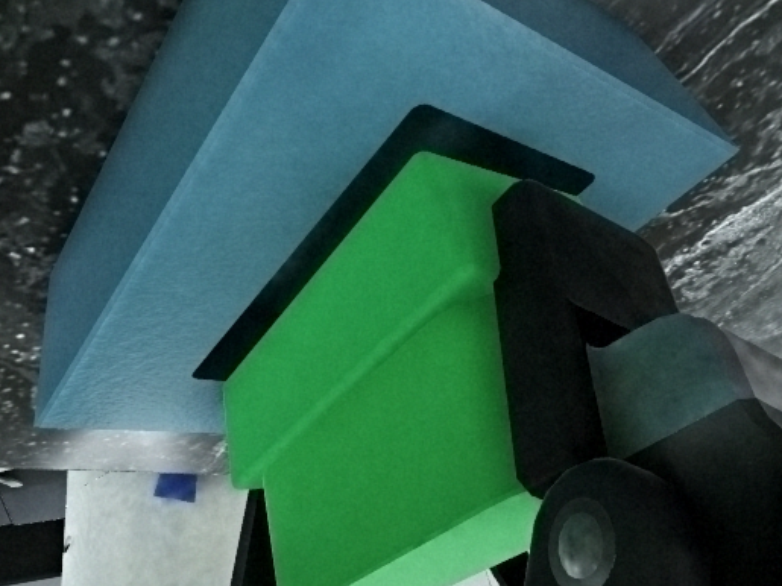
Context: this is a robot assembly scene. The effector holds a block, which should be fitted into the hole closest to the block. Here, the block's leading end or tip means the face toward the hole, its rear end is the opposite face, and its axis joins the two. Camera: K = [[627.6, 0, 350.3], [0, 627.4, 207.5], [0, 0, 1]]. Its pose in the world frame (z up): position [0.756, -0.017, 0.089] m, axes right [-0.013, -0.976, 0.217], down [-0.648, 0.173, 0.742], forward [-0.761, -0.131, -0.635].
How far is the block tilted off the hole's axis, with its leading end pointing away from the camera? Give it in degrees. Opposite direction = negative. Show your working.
If it were straight, the block would be seen about 60° from end-on
It's seen about 61° from end-on
Its rear end leans 61 - 60 = 1° farther from the camera, so its leading end points closer to the camera
=> -1
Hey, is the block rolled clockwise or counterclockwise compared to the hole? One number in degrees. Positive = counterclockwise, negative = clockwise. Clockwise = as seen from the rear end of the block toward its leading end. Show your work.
Across its leading end, its midline runs from x=299, y=290 to x=453, y=310
Matched to the hole, that would run from x=301, y=287 to x=450, y=312
So it's rolled about 3° counterclockwise
=> +3
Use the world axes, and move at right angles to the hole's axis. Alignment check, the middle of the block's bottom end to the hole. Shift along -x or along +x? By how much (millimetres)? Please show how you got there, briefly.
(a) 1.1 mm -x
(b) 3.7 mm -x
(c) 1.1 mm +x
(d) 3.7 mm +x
Move right ≈ -0.4 mm, along [0.17, -0.98, 0.00]
Move farther from the camera ≈ -3.8 mm, along [-0.98, -0.17, 0.00]
x: -0.4 × 0.17 + -3.8 × -0.98 = 3.7 mm
=> d
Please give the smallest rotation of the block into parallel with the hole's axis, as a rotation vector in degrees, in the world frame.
[0, 1, 0]
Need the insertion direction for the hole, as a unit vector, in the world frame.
[0.00, 0.00, -1.00]
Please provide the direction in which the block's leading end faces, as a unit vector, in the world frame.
[0.02, 0.01, -1.00]
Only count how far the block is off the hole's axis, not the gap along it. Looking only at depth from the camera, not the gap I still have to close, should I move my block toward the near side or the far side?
Toward the near side.
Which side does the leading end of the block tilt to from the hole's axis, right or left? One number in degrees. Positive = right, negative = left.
0
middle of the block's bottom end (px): x=382, y=301
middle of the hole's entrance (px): x=375, y=286
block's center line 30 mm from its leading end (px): x=439, y=488
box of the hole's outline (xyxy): [188, 100, 599, 391]
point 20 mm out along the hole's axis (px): x=410, y=402
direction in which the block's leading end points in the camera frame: [-0.22, -0.75, 0.62]
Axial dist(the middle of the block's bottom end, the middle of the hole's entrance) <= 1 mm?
yes
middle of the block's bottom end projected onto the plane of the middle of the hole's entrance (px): x=381, y=297
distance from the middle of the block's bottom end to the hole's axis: 3.8 mm
